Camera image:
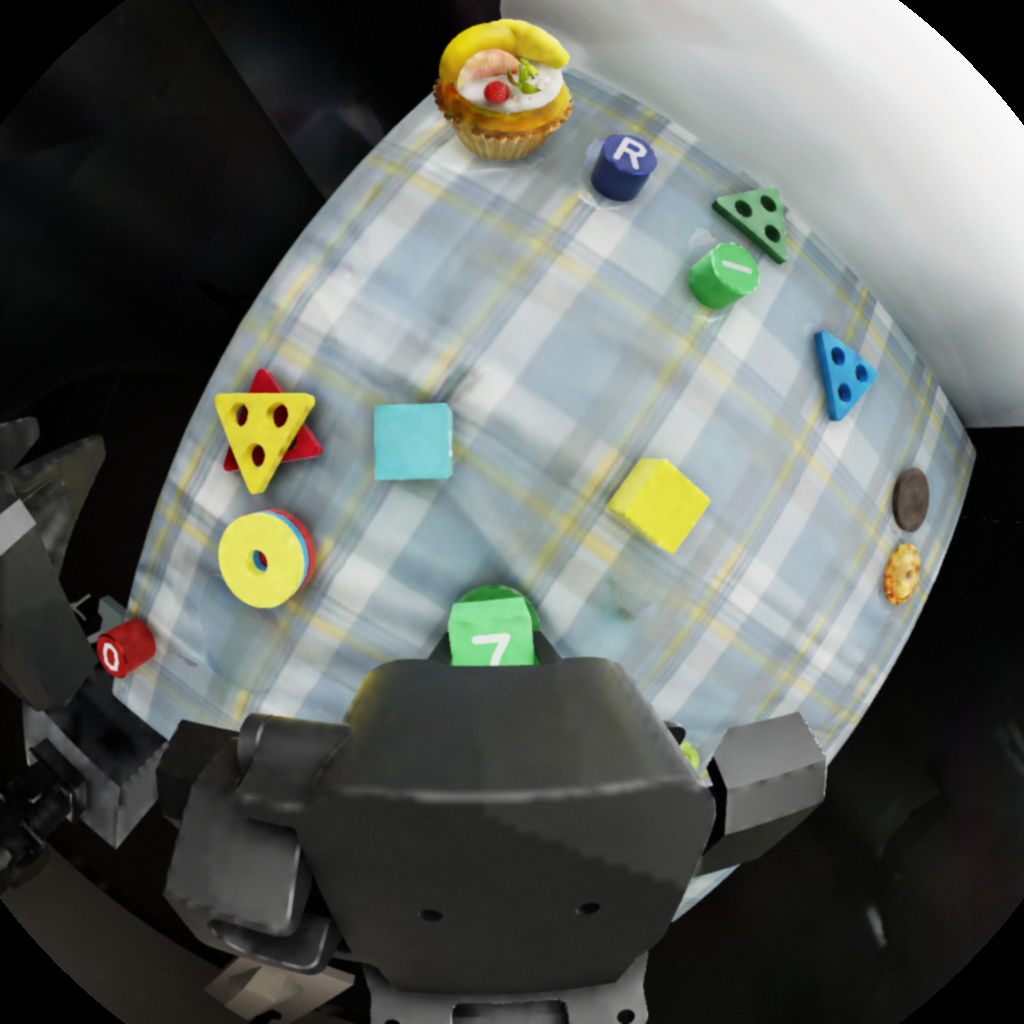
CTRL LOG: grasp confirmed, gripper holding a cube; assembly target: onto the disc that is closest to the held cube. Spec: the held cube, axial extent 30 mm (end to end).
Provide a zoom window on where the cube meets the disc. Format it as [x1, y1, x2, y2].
[420, 510, 620, 710]
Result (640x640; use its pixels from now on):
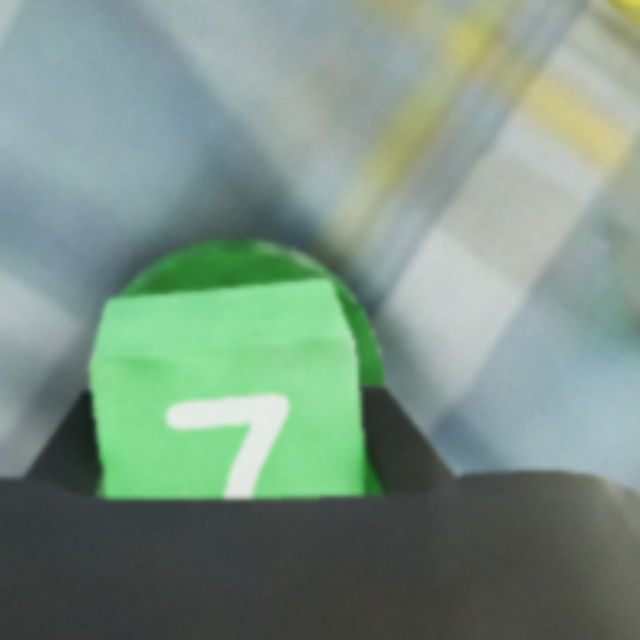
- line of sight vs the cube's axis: 18.2°
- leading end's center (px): [229, 394]
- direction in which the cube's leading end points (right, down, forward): [-0.06, -0.04, 1.00]
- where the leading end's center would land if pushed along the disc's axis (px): [226, 342]

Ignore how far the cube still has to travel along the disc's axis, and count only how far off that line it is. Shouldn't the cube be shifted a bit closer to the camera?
No

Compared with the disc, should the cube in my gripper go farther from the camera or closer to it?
It should go farther from the camera.

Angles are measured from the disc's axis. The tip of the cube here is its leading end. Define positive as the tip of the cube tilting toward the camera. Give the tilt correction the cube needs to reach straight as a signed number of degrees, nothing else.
4.5
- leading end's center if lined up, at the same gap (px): [242, 448]
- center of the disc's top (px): [238, 392]
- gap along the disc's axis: 19.9 mm
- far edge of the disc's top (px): [246, 522]
